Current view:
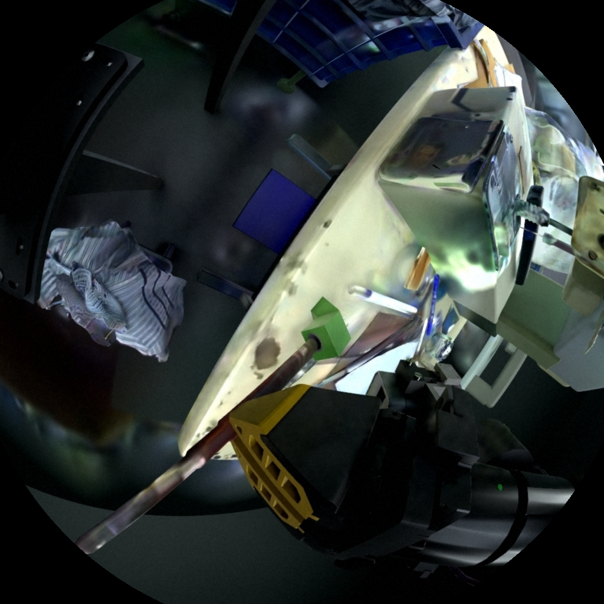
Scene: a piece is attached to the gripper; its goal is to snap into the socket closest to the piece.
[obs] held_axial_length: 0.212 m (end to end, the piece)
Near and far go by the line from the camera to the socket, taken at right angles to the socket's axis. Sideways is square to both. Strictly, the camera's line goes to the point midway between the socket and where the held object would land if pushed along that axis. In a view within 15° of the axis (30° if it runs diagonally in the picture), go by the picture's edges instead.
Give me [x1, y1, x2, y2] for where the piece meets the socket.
[260, 290, 360, 390]
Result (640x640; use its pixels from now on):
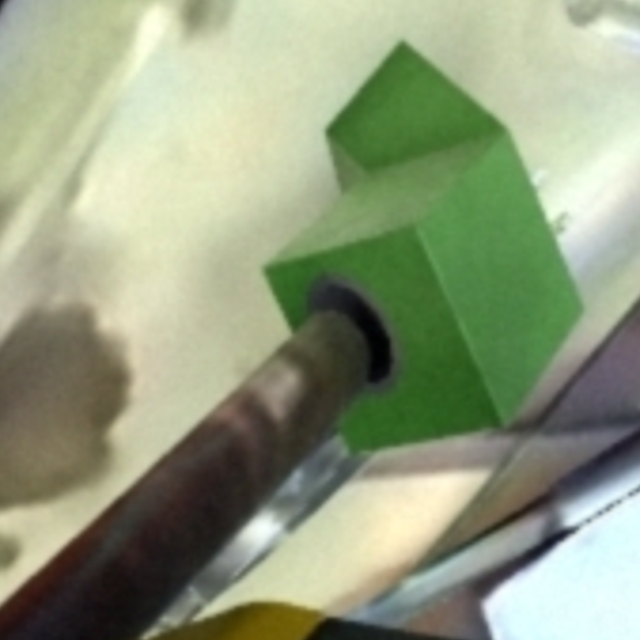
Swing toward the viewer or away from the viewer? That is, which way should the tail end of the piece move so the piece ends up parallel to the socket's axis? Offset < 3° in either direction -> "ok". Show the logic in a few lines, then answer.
Leading end at (348, 343)
50 mm back along its center line: (170, 523)
If it were straight, that would be at (151, 549)
The difference has a component of 30.6 px toward the viewer
At about 5.87 px/mm, that's 30.6 / 5.87 = 5.2 mm
Its tail end leans asin(5.2 / 50) = 6° that way, so its leading end points away from the viewer
Final answer: away
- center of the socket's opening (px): (353, 335)
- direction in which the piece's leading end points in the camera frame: [0.43, -0.24, 0.87]
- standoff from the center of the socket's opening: 2.2 mm
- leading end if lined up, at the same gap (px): (346, 342)
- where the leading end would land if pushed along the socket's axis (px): (355, 335)
